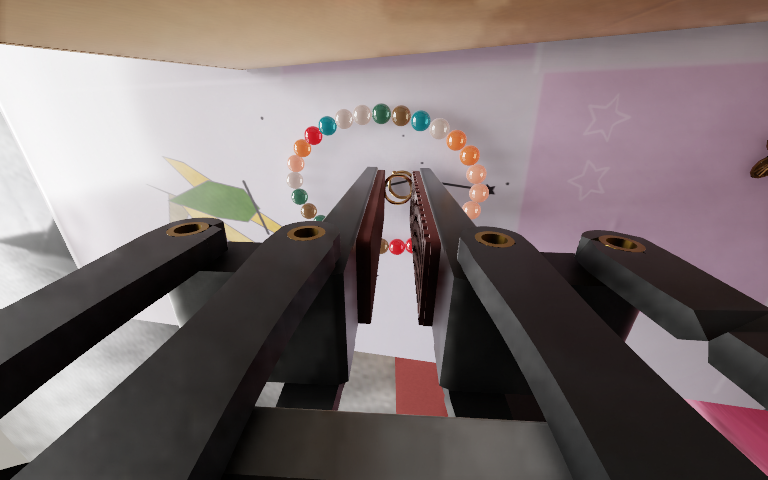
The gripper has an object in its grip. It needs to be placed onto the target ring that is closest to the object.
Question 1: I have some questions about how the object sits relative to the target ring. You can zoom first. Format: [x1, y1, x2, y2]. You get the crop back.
[340, 120, 440, 220]
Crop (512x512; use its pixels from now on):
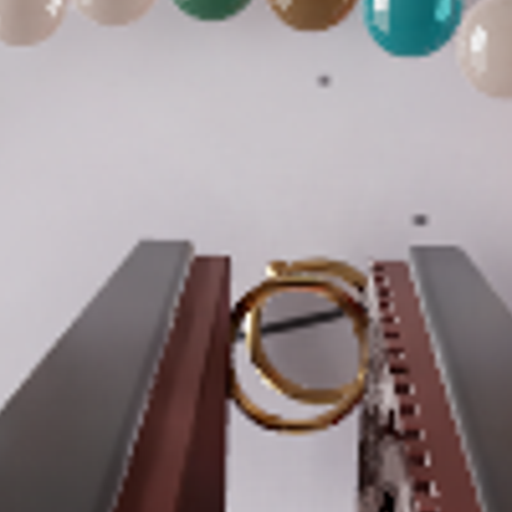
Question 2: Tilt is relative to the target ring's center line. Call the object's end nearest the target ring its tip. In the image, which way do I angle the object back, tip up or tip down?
Tip up
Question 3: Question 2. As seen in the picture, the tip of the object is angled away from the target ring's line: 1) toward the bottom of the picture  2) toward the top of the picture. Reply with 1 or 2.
1
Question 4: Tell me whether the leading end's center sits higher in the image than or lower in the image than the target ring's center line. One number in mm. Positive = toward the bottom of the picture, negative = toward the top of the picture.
0
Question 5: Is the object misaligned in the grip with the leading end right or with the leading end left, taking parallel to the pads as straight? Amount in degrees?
Can't tell exactly from this view: probably between 13 degrees left and 27 degrees right. I'd look again from closer, or from another side.
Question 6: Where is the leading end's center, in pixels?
(300, 353)
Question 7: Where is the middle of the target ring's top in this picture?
(312, 331)
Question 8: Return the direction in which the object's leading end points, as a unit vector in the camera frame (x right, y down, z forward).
[0.04, -0.23, 0.97]
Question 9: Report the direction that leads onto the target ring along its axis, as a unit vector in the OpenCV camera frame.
[0.22, -0.41, 0.88]
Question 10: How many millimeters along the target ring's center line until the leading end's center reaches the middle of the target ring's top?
7 mm
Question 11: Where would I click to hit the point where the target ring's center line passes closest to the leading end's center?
(298, 352)
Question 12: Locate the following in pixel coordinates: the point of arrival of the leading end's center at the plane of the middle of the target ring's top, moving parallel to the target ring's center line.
(315, 332)
